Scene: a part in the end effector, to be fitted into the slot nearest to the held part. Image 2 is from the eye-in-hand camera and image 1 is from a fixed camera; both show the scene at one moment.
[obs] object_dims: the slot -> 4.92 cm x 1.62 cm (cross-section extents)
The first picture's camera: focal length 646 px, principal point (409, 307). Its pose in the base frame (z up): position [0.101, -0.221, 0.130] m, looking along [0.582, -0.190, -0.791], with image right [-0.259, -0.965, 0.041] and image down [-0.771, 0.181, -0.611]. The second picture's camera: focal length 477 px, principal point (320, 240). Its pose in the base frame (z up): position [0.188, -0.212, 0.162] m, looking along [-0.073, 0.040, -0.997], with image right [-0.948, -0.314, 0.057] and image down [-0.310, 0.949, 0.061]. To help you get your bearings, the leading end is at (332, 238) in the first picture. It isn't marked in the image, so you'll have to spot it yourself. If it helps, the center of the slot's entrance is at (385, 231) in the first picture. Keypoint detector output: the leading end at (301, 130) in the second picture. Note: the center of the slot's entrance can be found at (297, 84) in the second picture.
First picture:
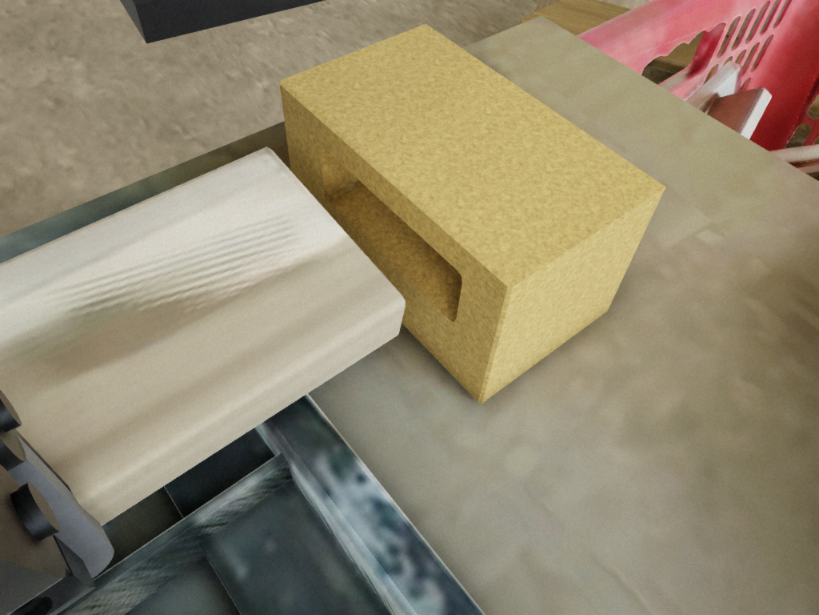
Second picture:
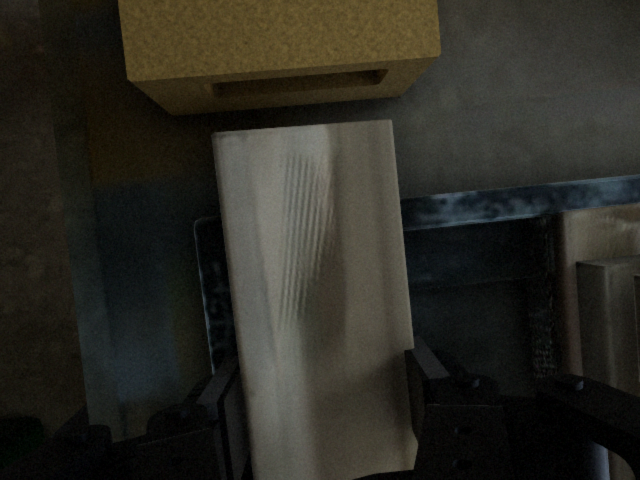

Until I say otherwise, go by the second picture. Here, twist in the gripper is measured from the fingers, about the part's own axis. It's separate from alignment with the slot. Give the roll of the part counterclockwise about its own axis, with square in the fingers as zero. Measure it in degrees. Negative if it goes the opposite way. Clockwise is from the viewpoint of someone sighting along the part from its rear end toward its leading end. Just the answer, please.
-11
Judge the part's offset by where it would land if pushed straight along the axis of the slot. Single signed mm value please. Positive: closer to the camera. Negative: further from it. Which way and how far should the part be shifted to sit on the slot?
-6.1
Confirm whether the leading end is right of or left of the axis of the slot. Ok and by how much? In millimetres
0.0 mm
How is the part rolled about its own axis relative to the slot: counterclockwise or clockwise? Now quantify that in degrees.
clockwise, 7°
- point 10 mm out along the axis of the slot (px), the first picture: (348, 251)
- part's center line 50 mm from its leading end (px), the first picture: (95, 365)
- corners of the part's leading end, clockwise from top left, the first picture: (267, 143), (408, 300), (399, 337), (270, 188)
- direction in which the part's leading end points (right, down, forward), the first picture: [0.77, -0.48, 0.42]
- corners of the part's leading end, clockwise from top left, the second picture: (210, 132), (393, 118), (377, 128), (212, 141)
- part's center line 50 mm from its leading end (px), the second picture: (321, 314)
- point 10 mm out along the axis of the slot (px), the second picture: (300, 120)
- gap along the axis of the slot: 13.6 mm
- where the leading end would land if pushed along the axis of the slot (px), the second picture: (296, 78)
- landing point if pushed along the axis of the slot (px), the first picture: (384, 210)
